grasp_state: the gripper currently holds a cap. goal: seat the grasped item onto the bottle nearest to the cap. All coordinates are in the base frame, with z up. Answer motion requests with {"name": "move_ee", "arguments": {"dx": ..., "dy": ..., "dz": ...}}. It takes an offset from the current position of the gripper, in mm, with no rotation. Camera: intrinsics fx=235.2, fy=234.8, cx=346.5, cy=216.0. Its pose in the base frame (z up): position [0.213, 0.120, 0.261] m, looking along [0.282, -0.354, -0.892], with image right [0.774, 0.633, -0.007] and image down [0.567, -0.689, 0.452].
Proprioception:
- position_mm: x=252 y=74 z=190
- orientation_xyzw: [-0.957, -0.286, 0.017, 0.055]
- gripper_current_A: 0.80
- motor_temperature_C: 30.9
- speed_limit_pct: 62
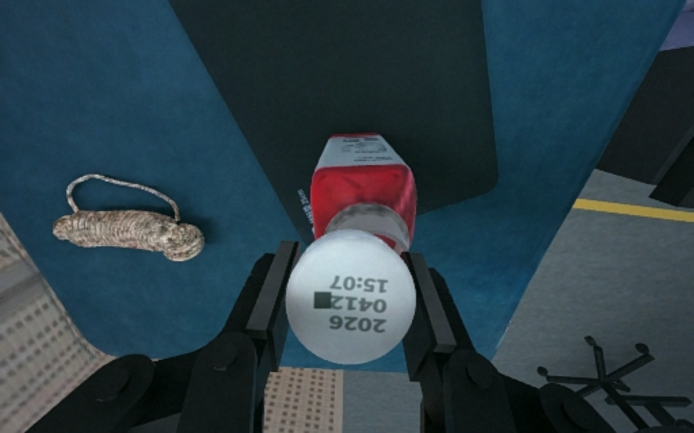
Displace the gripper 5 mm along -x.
{"name": "move_ee", "arguments": {"dx": -5, "dy": 0, "dz": 0}}
